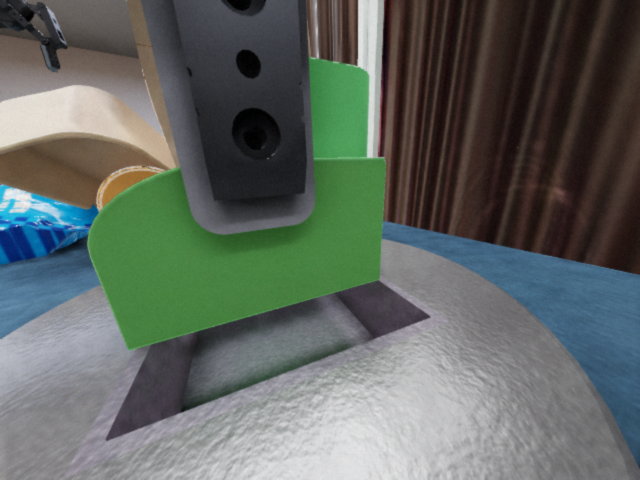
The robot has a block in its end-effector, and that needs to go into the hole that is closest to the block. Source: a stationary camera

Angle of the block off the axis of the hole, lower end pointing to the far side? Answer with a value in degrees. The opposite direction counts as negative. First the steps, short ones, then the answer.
If it were straight, the block would be seen about 68° from end-on
It's seen about 67° from end-on
Its upper end leans 68 - 67 = 1° to the near side, so its lower end points to the far side
=> 1

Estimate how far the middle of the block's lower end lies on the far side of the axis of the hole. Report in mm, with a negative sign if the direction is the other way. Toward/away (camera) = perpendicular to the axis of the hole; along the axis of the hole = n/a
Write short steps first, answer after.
Lower end at [262, 263], hole at [279, 287]
Gap along the axis ≈ 3.4 mm
Pushed straight in, it lands at [263, 271]
Its miss has a component of 18.2 px to the far side
Scale that way ≈ 1.25 px/mm
Offset = 18.2 / 1.25 = 14.6 mm
=> 14.6

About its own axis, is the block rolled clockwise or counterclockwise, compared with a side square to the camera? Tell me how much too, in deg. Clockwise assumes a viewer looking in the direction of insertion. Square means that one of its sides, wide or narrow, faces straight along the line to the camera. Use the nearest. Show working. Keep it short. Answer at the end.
Across its lower end, its midline runs from [166, 282] to [334, 249]
Square to the camera, that would run from [169, 277] to [337, 251]
So it's rolled about 6° counterclockwise
=> 6 degrees counterclockwise

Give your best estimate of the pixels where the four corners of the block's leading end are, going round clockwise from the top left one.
[183, 252], [309, 232], [380, 280], [127, 352]

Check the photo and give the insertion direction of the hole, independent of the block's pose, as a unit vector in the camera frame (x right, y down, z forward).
[0.04, 0.95, 0.30]
